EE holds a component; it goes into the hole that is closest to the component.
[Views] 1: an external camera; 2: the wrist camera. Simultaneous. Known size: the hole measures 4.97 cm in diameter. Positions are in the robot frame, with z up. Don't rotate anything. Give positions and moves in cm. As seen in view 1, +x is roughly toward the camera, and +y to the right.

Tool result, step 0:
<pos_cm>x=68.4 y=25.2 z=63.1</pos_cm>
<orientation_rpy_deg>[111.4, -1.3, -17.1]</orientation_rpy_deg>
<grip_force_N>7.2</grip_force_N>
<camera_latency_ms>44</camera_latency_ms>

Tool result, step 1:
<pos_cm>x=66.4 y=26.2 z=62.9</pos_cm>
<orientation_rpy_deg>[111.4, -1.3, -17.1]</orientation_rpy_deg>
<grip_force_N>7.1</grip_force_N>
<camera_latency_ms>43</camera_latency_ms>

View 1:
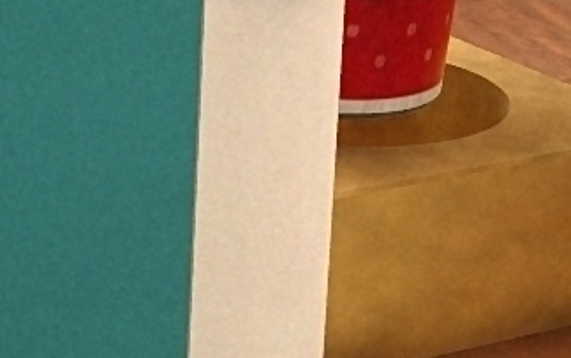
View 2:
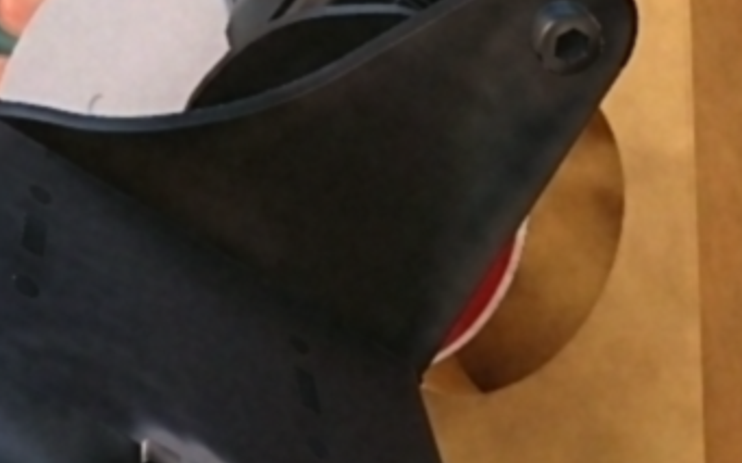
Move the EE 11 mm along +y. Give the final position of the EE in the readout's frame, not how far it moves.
x=66.4 y=27.3 z=62.9
